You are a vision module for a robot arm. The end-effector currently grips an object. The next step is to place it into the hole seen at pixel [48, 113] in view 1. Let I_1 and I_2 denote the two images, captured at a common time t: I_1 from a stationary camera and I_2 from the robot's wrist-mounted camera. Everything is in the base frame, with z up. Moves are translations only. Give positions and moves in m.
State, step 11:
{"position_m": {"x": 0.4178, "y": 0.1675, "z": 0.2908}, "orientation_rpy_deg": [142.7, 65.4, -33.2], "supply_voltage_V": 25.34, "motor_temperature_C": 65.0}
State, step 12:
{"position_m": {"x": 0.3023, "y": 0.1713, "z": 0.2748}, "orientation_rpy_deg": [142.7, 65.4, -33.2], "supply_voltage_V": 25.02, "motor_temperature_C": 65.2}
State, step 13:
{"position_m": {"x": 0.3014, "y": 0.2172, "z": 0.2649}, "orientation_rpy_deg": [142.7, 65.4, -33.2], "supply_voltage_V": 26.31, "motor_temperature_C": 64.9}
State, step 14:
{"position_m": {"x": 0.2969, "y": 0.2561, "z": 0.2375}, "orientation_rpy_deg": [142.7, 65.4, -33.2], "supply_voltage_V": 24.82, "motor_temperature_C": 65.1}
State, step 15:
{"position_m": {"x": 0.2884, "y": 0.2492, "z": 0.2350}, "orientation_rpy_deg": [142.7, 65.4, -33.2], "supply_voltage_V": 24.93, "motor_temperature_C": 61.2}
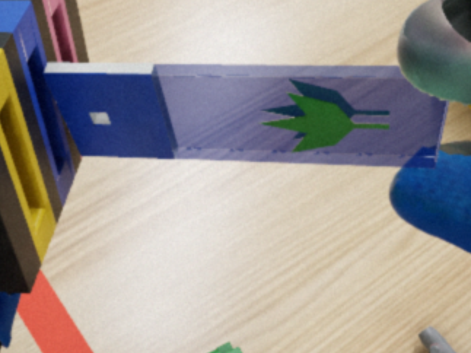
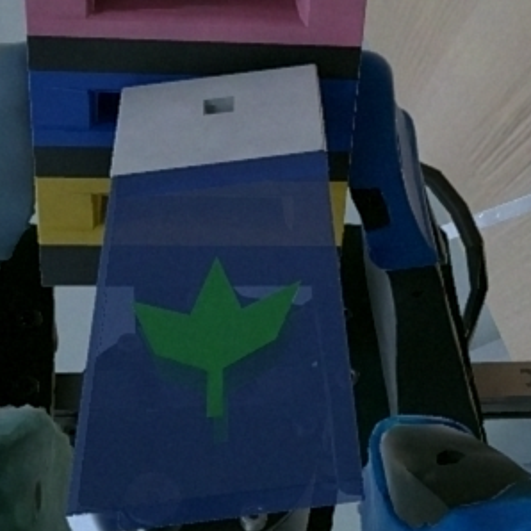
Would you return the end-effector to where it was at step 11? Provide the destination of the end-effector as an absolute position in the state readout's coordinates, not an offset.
{"x": 0.4178, "y": 0.1675, "z": 0.2908}
